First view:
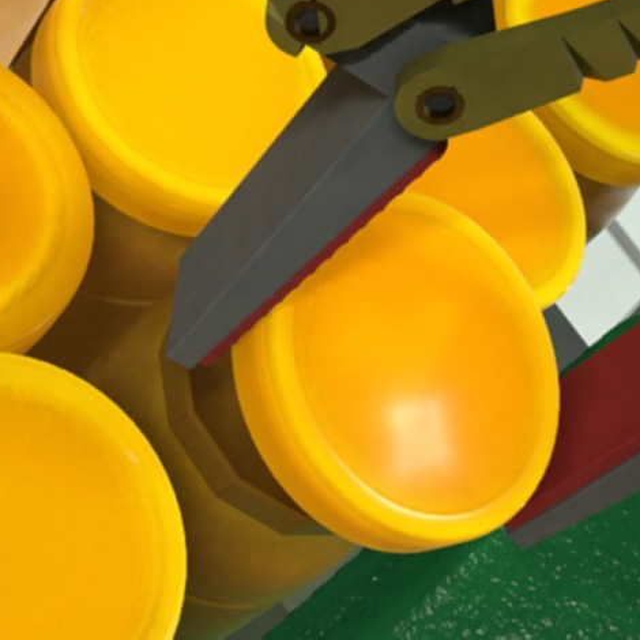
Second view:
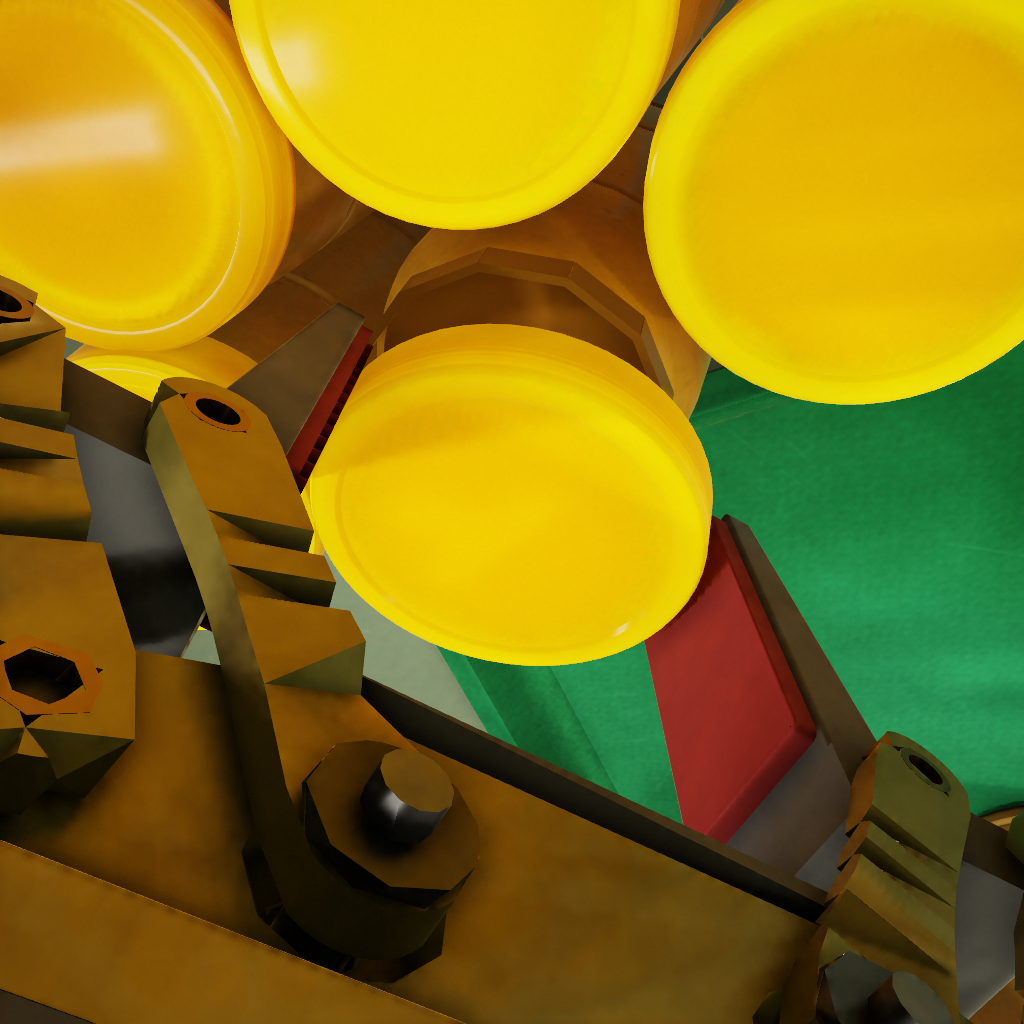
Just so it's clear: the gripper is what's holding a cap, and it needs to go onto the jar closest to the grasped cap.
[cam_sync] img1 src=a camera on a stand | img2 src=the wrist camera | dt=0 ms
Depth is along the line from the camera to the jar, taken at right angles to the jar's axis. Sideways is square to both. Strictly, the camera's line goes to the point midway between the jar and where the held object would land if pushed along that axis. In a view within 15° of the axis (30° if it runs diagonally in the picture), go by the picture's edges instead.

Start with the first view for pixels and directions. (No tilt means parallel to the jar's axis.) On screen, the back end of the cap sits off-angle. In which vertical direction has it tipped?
Down
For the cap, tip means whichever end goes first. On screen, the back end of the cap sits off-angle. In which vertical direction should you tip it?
Up
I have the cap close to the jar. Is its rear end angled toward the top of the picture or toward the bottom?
Bottom
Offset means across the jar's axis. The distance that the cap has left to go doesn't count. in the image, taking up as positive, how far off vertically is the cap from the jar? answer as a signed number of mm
-5.7 mm
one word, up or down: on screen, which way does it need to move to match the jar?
up
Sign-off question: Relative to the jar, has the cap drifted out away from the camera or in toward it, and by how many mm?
Out away from the camera, 2.3 mm
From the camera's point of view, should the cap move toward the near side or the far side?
Toward the near side.
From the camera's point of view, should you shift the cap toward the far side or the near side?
The near side
